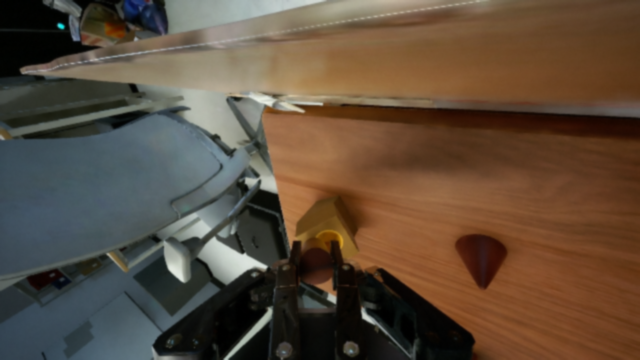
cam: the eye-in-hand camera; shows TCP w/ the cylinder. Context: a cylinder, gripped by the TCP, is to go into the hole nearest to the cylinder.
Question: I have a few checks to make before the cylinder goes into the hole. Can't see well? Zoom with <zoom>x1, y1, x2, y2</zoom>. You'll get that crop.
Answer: <zoom>200, 180, 380, 360</zoom>
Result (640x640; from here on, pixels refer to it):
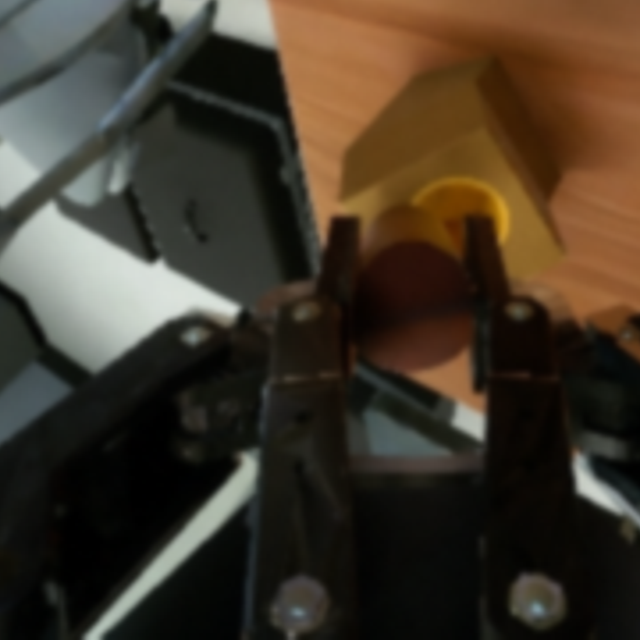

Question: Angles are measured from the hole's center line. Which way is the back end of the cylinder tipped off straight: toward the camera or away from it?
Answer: The back end is tipped toward the camera.

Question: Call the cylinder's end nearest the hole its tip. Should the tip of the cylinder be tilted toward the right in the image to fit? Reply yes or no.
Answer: yes

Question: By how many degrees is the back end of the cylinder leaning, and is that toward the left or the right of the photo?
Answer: 3°, toward the right.

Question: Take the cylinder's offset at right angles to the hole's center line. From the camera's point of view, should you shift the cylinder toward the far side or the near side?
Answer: The near side

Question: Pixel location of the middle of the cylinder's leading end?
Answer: (406,250)

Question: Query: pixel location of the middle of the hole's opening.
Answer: (456,223)

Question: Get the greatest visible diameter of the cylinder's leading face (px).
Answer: 94 px

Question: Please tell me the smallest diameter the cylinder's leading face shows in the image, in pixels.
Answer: 89 px

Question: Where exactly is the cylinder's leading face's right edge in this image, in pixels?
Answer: (450,245)

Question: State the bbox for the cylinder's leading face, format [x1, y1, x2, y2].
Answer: [361, 204, 450, 297]

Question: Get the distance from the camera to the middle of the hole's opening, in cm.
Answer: 23.8 cm

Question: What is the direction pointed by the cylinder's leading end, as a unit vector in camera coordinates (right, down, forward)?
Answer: [-0.05, 0.15, 0.99]

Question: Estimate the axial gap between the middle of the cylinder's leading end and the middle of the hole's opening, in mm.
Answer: 7 mm

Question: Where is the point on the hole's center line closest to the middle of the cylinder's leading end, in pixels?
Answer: (458,237)

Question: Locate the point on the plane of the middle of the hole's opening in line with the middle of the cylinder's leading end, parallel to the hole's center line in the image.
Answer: (405,235)
